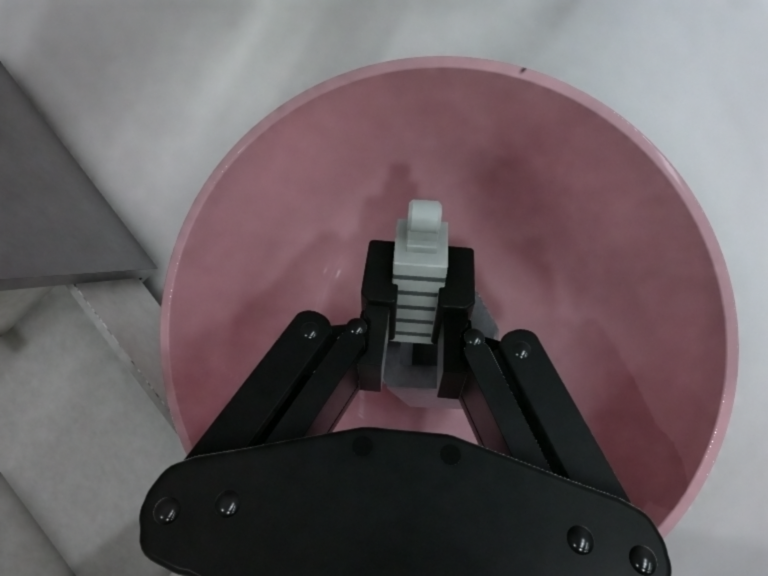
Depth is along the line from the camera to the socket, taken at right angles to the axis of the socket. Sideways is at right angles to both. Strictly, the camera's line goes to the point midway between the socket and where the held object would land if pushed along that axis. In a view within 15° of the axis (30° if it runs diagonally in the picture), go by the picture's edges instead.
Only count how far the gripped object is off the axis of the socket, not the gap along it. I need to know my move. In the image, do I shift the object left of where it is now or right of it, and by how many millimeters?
Right of it, 1 mm
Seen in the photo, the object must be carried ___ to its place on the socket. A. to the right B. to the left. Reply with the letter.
A
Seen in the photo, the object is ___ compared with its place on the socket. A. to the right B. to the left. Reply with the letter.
B
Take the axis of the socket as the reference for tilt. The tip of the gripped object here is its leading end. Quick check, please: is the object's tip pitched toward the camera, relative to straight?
Yes
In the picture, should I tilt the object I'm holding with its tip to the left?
No
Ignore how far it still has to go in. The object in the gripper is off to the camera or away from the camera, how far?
Away from the camera, 4 mm.
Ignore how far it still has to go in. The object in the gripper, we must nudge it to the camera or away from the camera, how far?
To the camera, 4 mm.
